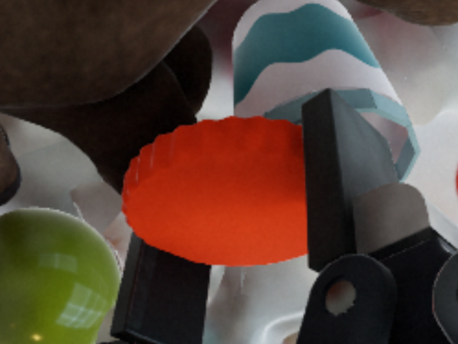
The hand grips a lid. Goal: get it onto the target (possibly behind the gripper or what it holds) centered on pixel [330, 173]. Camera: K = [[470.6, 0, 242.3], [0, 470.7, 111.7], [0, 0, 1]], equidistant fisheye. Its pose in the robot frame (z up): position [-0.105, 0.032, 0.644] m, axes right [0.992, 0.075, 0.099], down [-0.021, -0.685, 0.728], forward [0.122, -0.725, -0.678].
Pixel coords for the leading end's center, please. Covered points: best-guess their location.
(241, 190)

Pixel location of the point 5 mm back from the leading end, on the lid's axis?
(241, 209)

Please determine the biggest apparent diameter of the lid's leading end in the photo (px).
231 px

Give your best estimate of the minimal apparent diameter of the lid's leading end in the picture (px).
127 px

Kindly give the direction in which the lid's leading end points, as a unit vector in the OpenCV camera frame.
[-0.03, -0.74, 0.67]

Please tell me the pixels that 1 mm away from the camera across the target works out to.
2.3

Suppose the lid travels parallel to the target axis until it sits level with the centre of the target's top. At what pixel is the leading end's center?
(239, 174)

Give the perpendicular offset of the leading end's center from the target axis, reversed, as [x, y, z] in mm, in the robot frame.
[22.0, -1.1, 0.0]

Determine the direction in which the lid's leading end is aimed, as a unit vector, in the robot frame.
[0.07, 0.02, -1.00]

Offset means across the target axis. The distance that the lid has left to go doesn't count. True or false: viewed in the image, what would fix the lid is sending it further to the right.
True

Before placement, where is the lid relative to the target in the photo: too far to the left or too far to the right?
It's too far to the left.

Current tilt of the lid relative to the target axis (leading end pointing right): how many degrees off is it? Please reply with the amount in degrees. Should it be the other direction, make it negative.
4

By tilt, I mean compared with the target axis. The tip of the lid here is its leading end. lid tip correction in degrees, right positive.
-4

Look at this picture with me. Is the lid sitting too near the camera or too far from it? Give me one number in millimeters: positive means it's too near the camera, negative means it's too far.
+7 mm

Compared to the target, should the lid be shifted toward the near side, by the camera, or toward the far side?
Toward the far side, 7 mm.

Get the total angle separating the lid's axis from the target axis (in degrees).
4 deg
